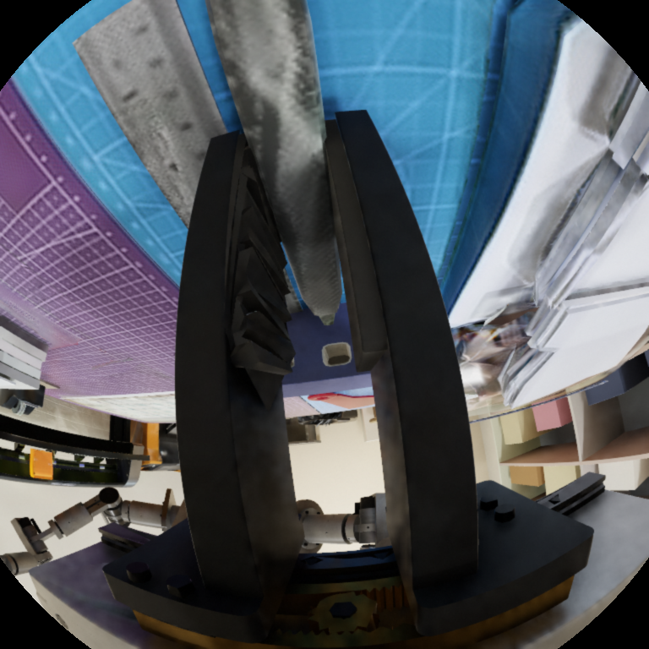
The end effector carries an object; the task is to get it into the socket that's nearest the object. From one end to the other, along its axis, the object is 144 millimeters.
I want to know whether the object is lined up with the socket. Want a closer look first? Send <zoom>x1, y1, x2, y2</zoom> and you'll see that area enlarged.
<zoom>280, 250, 400, 370</zoom>
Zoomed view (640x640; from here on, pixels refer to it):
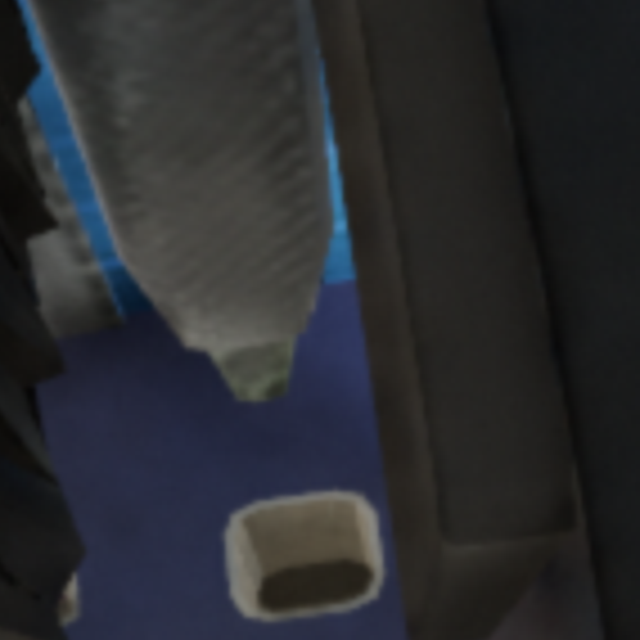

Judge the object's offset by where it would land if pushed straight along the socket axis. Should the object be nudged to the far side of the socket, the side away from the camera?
No

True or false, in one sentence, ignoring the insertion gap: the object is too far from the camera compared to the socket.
True, it is too far from the camera.

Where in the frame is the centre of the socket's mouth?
[303, 554]

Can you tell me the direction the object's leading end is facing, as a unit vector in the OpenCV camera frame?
[0.11, 0.41, 0.91]

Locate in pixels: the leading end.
[262, 396]

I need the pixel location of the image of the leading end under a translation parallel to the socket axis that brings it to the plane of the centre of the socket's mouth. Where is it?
[283, 472]

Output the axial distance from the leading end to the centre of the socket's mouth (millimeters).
17 mm
